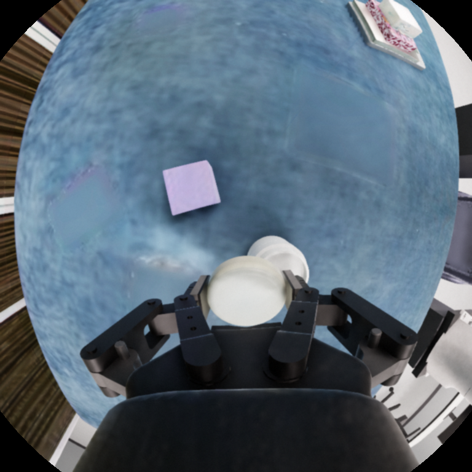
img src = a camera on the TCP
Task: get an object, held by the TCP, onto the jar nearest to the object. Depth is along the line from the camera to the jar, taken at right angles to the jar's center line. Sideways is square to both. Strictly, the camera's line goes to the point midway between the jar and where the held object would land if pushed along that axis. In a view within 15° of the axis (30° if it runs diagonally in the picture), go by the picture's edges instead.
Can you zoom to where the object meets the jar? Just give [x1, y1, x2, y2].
[130, 210, 340, 420]
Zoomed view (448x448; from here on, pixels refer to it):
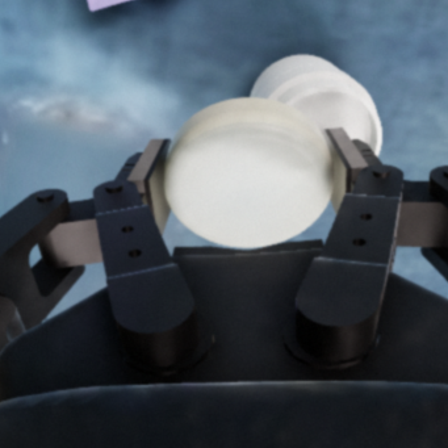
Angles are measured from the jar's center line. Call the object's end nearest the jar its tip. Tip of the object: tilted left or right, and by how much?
Right by 7°
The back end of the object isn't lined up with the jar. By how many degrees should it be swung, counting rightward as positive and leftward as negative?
+7°
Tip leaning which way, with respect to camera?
Toward the camera.
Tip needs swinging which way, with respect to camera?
Away from the camera.
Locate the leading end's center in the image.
(248, 168)
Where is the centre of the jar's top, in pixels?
(325, 145)
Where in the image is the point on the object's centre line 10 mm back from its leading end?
(249, 187)
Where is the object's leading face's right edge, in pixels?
(326, 143)
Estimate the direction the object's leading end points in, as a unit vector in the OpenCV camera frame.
[0.02, -0.38, 0.93]
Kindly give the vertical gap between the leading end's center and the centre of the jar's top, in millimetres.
8 mm
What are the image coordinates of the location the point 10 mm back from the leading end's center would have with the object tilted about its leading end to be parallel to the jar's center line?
(250, 182)
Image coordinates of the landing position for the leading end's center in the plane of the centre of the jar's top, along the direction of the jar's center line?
(246, 159)
